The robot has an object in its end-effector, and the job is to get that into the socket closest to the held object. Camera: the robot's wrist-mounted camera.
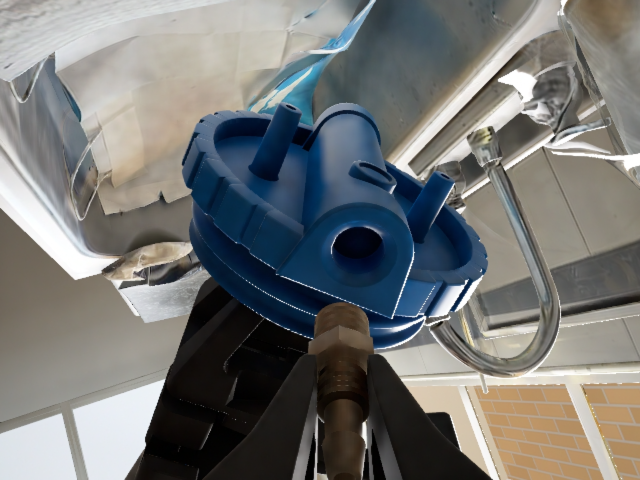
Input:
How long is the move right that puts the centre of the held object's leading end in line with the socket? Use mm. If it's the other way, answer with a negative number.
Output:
5.6

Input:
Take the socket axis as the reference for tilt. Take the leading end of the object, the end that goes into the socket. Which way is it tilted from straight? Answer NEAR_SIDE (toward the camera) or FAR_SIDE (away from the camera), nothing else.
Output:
NEAR_SIDE

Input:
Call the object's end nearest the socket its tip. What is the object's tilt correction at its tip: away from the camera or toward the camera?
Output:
The tip needs 2° away from the camera.

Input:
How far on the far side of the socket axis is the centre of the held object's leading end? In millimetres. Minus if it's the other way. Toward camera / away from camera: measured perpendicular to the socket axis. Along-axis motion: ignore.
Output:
13.5

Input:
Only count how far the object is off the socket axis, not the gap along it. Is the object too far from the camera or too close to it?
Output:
Too far from the camera, by 13.5 mm.
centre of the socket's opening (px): x=358, y=254
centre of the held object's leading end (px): x=341, y=322
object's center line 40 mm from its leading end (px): x=344, y=458
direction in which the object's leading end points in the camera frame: [0.02, -0.48, 0.88]
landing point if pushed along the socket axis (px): x=340, y=301
